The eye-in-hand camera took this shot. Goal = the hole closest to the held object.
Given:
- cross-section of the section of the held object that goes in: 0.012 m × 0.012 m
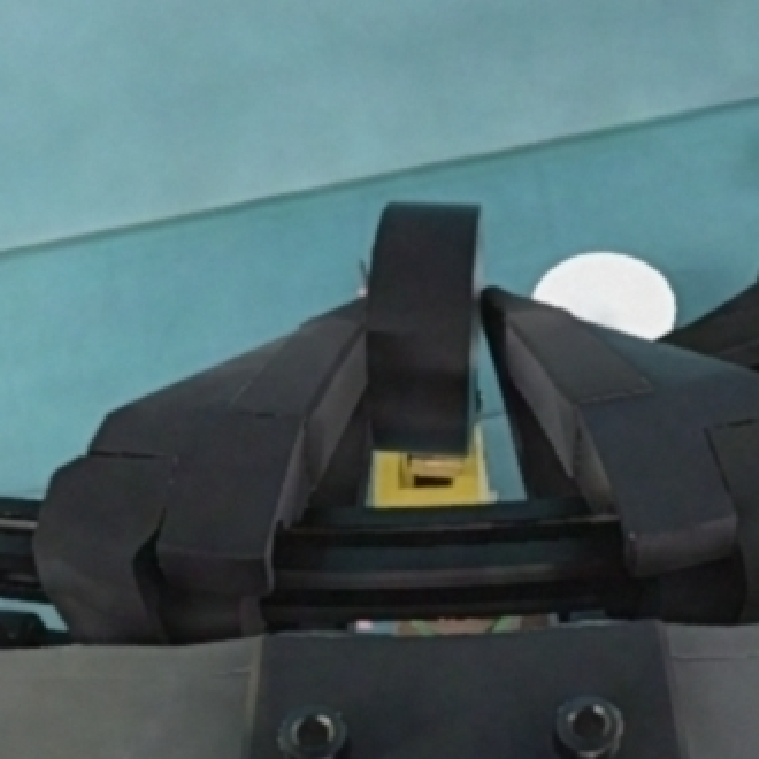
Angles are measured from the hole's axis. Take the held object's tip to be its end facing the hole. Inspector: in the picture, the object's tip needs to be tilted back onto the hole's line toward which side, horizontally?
Right
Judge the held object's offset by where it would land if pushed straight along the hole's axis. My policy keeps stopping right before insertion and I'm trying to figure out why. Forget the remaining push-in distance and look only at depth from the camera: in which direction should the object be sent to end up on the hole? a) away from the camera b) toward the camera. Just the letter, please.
a
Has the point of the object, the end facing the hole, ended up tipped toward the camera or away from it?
Toward the camera
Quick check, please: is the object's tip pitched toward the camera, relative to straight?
Yes
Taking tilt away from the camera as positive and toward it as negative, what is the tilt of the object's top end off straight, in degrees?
+3°
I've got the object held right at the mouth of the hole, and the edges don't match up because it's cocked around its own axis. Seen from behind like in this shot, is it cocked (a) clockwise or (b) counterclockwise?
a
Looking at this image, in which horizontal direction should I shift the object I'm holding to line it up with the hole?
To the left.
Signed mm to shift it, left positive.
3.4 mm
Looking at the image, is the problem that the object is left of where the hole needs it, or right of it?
It's right of it.
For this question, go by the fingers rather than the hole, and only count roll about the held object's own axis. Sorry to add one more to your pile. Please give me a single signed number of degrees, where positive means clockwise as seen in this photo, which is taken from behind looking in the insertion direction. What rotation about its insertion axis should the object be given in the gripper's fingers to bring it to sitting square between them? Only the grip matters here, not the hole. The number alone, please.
-7
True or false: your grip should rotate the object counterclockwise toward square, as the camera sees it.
True
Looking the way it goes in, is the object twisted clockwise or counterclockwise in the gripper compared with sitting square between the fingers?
It's twisted clockwise in the gripper.
